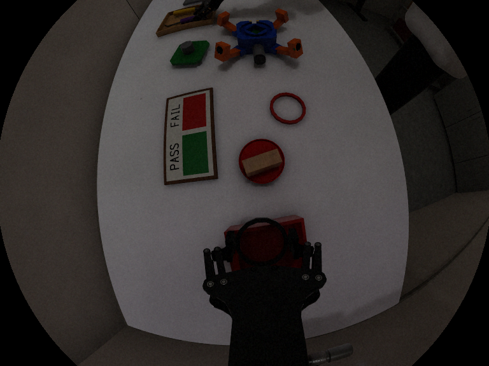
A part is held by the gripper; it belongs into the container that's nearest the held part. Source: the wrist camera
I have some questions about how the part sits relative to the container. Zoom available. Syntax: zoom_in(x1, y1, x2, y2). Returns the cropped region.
zoom_in(150, 130, 360, 340)
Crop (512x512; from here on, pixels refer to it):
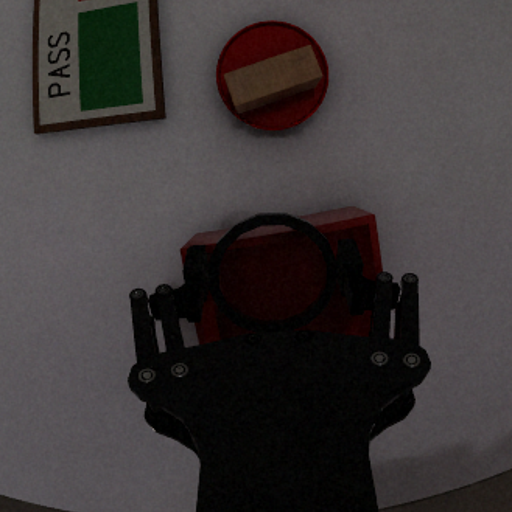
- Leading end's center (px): [272, 273]
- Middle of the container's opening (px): [293, 325]
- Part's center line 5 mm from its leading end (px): [272, 277]
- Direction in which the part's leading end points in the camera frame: [0.07, 0.02, 1.00]
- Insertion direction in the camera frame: [0.07, 0.09, 0.99]
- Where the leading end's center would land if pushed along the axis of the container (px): [272, 270]
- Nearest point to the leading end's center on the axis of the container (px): [293, 329]
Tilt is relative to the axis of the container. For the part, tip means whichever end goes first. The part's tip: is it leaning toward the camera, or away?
toward
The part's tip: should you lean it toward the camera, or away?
away
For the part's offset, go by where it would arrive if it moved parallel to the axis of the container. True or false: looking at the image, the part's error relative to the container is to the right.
False
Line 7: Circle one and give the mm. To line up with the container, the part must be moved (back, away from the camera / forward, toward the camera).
Back, away from the camera, 29.0 mm
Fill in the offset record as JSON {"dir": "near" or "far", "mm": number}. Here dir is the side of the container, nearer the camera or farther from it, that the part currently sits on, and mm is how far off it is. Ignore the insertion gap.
{"dir": "near", "mm": 29.0}
